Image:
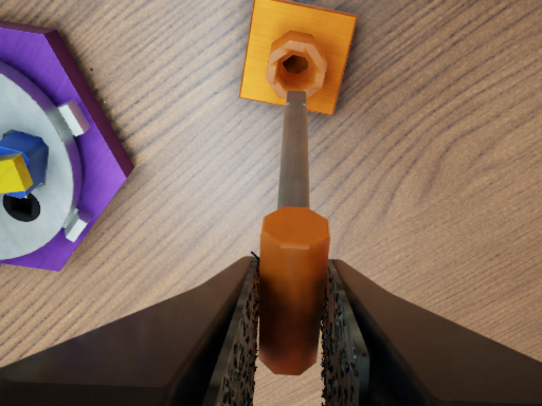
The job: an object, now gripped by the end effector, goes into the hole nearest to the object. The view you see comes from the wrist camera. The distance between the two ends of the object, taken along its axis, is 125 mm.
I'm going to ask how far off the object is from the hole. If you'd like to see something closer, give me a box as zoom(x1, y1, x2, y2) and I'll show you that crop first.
zoom(220, 40, 350, 170)
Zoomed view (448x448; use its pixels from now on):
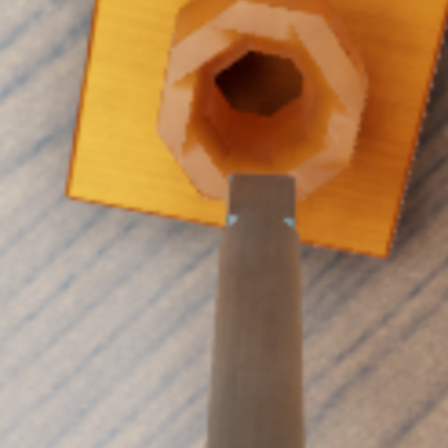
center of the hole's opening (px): (260, 108)
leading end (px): (260, 196)
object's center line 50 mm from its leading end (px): (256, 388)
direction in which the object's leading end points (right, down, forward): [0.05, -0.56, 0.83]
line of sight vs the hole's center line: 13°
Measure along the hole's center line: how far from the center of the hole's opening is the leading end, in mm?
Unclear from nearly end-on: roughly 5 to 28 mm. A look from the side would help.
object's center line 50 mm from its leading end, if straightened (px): (263, 337)
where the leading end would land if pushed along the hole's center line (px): (260, 163)
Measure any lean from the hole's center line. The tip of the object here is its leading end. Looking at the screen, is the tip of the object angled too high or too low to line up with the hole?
Too high
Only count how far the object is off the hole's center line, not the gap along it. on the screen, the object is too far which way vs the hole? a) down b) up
a
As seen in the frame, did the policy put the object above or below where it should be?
Below
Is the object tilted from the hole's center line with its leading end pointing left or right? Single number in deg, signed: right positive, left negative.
+1
